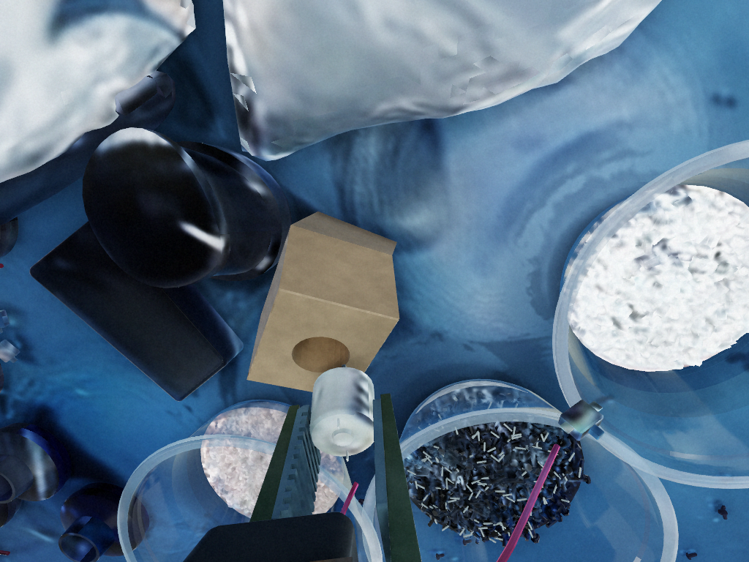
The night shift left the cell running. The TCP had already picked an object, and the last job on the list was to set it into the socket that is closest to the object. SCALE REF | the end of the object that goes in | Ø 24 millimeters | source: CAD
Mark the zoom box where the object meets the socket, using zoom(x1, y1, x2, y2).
zoom(200, 272, 490, 562)
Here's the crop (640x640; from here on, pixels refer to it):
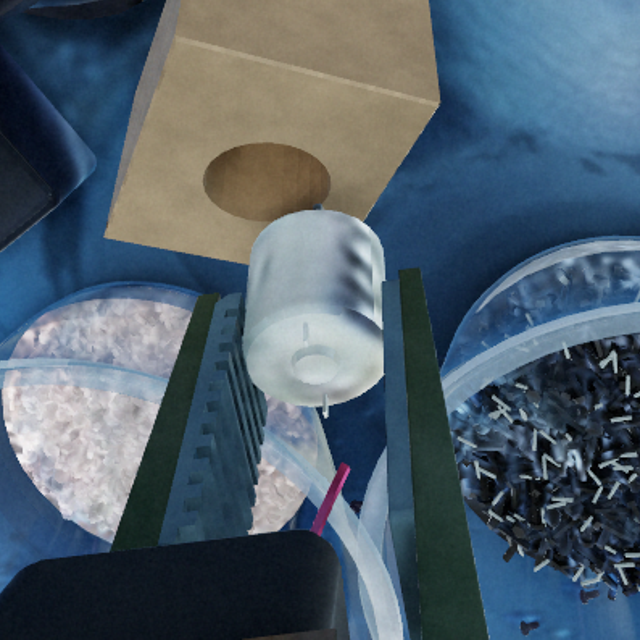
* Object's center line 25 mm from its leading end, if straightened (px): [316, 326]

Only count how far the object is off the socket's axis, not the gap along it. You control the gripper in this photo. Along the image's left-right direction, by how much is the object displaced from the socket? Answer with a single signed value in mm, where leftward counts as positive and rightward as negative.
-10.1 mm
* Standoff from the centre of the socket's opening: 6.7 mm
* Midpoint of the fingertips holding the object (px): [319, 344]
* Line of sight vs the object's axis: 42.0 deg

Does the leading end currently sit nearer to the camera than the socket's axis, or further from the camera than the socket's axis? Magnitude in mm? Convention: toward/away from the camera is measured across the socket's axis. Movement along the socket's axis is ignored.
2.1 mm nearer

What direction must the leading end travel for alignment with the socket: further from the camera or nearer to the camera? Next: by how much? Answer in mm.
2.1 mm further
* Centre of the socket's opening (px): [267, 184]
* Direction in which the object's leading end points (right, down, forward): [-0.05, -0.51, 0.86]

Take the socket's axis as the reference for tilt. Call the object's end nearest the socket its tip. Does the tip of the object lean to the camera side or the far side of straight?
It leans to the far side, by 11.7°.

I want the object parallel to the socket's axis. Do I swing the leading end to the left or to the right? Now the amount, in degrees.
0.3 deg left
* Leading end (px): [318, 206]
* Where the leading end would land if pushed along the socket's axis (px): [318, 178]
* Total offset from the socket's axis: 10.3 mm
